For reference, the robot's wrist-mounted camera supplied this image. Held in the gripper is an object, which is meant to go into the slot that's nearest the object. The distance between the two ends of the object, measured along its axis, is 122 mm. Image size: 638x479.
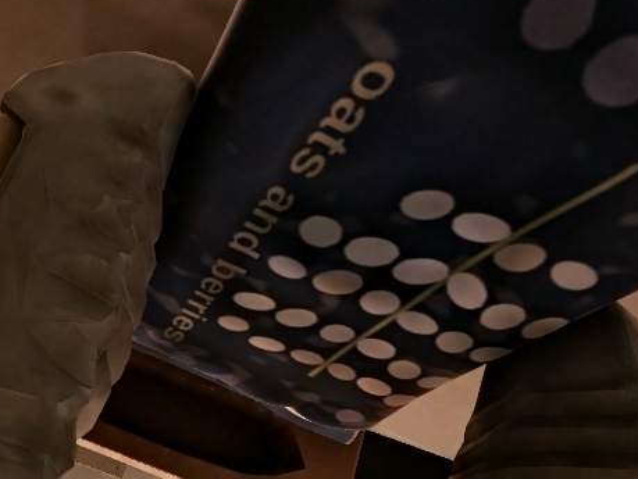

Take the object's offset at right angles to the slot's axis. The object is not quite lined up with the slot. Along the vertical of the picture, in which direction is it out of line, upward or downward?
Upward
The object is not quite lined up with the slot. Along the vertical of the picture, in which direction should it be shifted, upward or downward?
Downward
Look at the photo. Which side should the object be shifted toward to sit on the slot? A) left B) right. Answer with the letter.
A
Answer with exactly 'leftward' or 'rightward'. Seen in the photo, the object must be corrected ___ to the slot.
leftward
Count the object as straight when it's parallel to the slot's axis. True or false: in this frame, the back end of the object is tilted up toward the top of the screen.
True
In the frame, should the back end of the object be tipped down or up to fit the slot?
down
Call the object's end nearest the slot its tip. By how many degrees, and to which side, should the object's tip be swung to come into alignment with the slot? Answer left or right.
9 degrees, right
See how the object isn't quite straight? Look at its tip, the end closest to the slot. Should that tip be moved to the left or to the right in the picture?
Right
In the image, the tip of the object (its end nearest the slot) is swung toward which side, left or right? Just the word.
left
